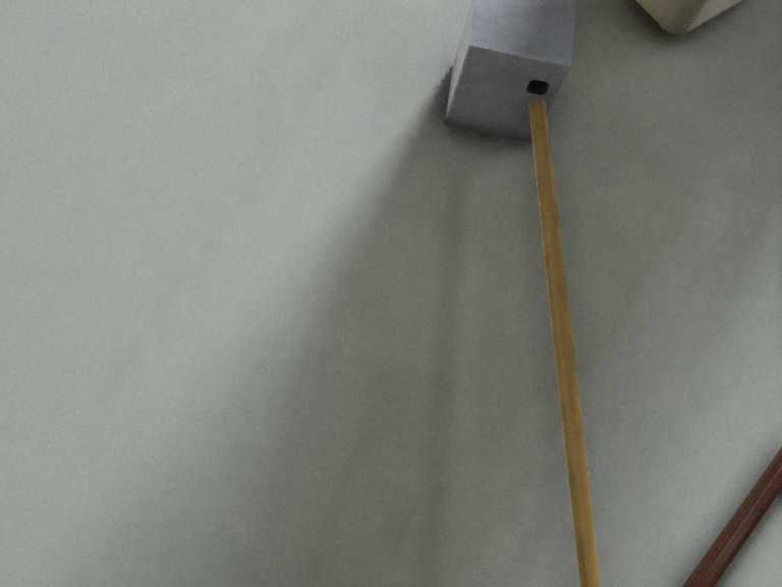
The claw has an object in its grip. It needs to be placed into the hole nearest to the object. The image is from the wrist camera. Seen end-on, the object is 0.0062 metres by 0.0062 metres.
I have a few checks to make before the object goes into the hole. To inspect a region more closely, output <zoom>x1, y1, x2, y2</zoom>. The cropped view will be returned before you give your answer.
<zoom>480, 60, 590, 170</zoom>
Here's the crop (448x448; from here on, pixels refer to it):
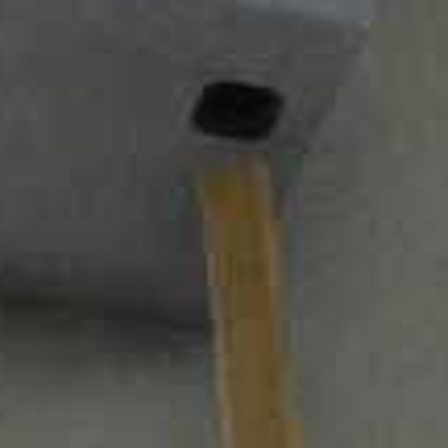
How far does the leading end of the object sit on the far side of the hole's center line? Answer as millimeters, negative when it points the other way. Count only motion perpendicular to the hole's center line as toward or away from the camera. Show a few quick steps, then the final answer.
Leading end at [234, 181], hole at [237, 111]
Gap along the axis ≈ 8.5 mm
Pushed straight in, it lands at [241, 108]
Its miss has a component of 3.9 px towards the camera
Scale that way ≈ 7.11 px/mm
Offset = 3.9 / 7.11 = 0.5 mm
Final answer: -0.5
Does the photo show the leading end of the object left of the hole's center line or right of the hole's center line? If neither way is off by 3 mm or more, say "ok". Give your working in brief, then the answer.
Leading end at [234, 181], hole at [237, 111]
Gap along the axis ≈ 8.5 mm
Pushed straight in, it lands at [241, 108]
Its miss has a component of 3.2 px right
Scale that way ≈ 10.83 px/mm
Offset = 3.2 / 10.83 = 0.3 mm
Final answer: ok
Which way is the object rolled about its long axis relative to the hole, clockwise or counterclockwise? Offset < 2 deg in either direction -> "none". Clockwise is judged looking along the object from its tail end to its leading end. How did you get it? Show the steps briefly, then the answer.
Across its leading end, its midline runs from [200, 186] to [268, 176]
Matched to the hole, that would run from [201, 178] to [266, 184]
So it's rolled about 21° counterclockwise
Final answer: counterclockwise
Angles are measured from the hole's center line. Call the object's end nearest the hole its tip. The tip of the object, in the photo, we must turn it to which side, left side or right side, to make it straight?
right
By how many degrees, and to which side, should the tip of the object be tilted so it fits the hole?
9° to the right
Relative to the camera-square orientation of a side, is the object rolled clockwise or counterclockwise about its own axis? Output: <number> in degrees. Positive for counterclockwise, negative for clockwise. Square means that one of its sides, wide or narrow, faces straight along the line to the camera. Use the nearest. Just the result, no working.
-1
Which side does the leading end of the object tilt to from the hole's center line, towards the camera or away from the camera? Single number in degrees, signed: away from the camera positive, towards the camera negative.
+4
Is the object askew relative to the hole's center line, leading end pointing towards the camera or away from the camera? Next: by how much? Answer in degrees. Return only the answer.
away, 4 deg
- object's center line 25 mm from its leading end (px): [257, 393]
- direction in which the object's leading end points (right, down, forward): [0.01, -0.88, 0.48]
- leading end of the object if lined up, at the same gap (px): [230, 184]
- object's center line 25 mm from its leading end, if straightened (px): [213, 407]
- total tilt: 10 deg
